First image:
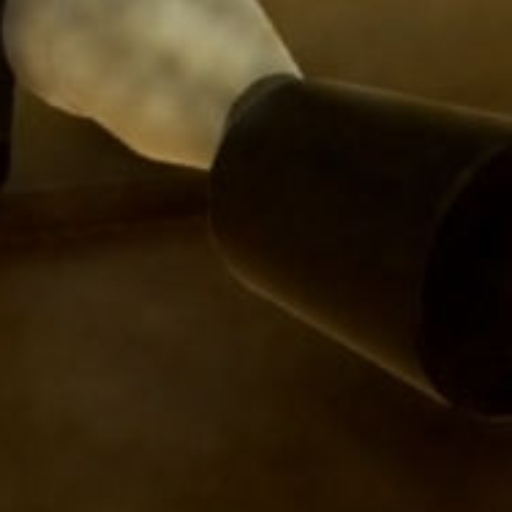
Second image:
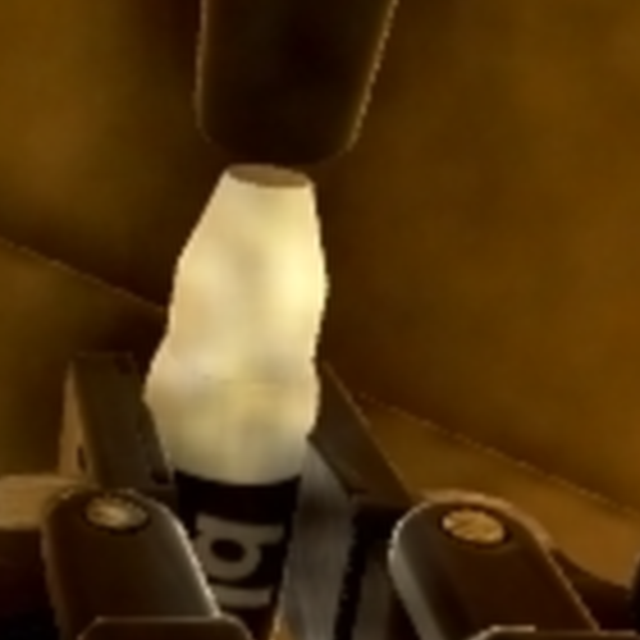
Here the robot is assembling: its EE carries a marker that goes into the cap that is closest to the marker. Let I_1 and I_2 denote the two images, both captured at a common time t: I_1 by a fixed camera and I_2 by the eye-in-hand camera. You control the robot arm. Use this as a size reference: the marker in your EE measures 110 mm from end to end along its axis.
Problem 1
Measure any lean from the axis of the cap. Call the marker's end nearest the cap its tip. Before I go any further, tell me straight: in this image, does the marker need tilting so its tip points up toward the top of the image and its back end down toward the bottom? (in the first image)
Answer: Yes
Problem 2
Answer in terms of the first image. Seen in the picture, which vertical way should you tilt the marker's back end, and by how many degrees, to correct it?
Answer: Down, 11°
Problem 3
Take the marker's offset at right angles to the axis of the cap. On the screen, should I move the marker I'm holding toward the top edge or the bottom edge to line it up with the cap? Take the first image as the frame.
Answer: bottom
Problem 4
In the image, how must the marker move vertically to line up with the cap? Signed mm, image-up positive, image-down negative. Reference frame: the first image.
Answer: -3 mm
